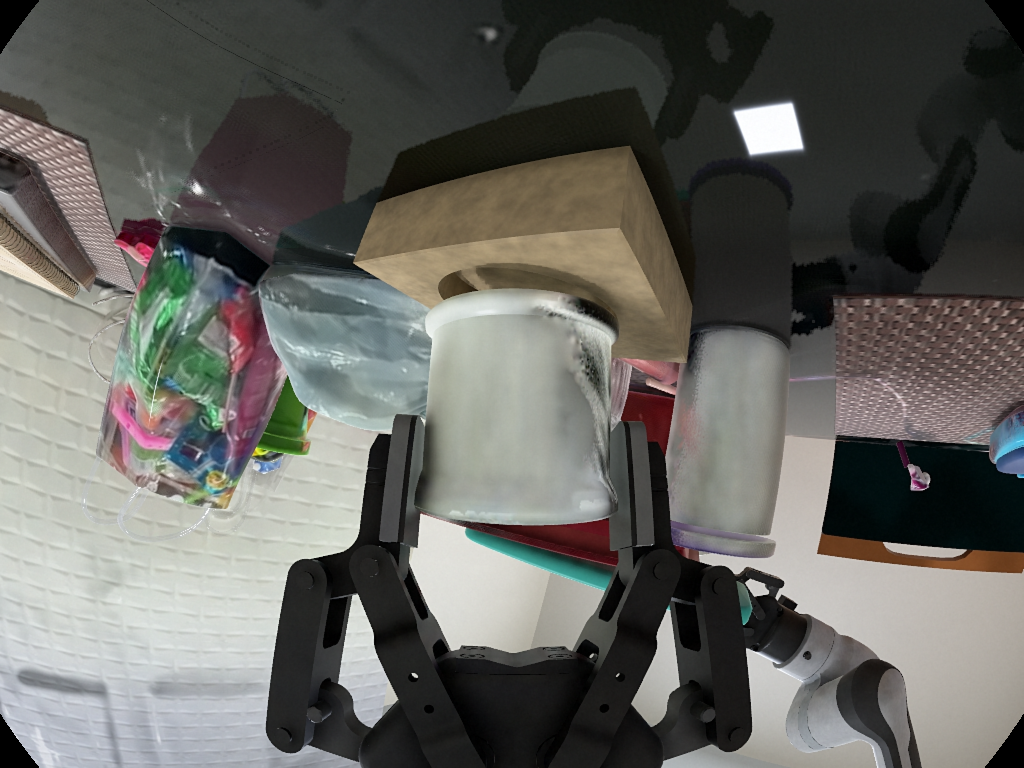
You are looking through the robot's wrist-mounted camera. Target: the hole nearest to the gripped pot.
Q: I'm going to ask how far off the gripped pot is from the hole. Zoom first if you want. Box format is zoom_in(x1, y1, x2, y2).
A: zoom_in(260, 150, 720, 610)
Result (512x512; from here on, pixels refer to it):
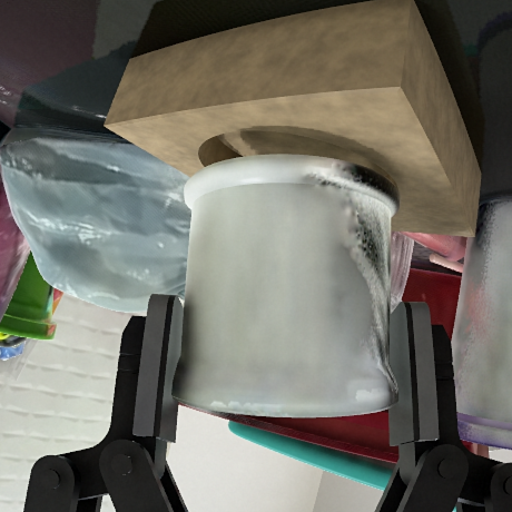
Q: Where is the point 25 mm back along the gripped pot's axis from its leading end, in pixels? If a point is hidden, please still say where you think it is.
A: (288, 274)
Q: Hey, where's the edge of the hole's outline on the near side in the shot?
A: (306, 136)
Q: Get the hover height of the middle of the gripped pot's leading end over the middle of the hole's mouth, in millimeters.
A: 7.4 mm
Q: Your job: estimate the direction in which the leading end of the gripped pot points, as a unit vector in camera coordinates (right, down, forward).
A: [0.05, -0.99, 0.16]
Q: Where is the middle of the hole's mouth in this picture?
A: (297, 178)
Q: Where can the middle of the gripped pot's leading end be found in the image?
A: (292, 192)
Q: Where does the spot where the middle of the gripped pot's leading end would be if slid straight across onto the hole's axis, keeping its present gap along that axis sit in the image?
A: (292, 200)
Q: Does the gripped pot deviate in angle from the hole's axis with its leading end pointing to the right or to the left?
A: Left
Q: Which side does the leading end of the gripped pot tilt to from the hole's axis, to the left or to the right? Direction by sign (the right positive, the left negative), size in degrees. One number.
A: -10
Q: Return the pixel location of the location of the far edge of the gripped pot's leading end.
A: (286, 218)
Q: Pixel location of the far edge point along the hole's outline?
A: (290, 206)
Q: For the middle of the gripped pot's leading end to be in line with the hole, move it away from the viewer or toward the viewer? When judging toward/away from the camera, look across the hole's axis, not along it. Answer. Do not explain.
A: Away
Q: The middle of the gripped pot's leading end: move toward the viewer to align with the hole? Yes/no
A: No
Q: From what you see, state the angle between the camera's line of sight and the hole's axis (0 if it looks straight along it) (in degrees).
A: 70°
